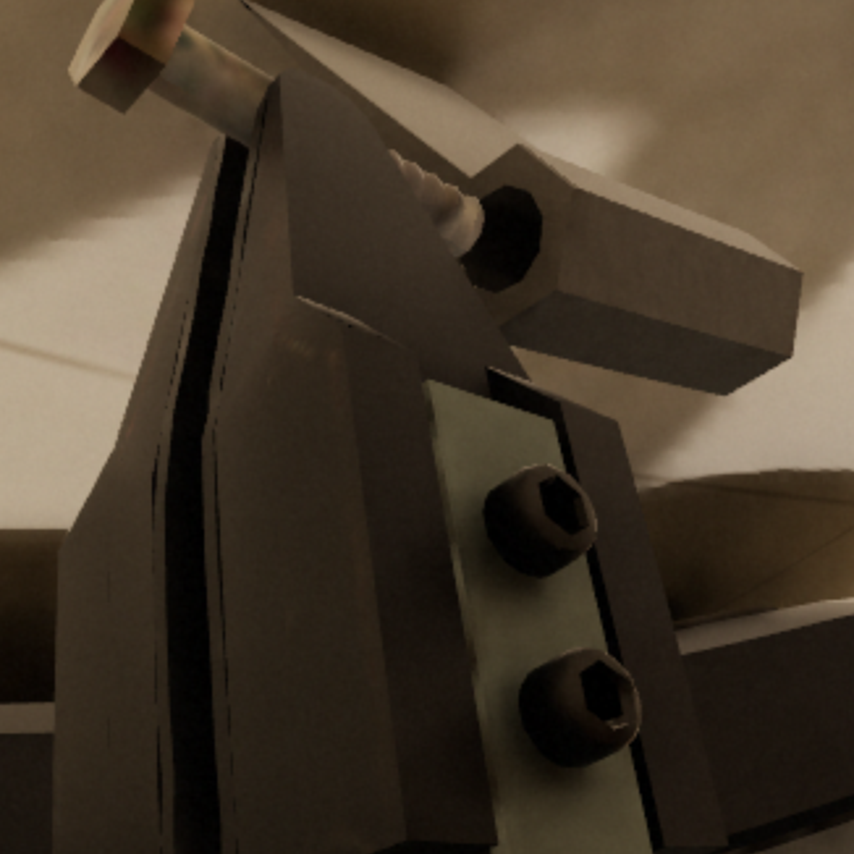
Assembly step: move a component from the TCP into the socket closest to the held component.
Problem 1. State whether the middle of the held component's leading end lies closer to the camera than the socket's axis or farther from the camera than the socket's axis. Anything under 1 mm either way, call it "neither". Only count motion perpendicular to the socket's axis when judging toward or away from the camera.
neither
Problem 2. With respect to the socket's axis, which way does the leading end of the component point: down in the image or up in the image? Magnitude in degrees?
9.6° down
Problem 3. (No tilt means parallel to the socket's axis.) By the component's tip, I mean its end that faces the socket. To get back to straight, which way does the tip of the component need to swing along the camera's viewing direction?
Away from the camera
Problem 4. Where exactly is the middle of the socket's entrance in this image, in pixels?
(500, 238)
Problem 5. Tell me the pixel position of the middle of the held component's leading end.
(464, 231)
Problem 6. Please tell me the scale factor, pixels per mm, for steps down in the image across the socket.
12.2
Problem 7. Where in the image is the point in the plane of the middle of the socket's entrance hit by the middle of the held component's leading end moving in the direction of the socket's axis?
(498, 242)
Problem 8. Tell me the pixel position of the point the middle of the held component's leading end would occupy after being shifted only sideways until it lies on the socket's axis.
(466, 227)
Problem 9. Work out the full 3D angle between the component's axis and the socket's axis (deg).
15.3
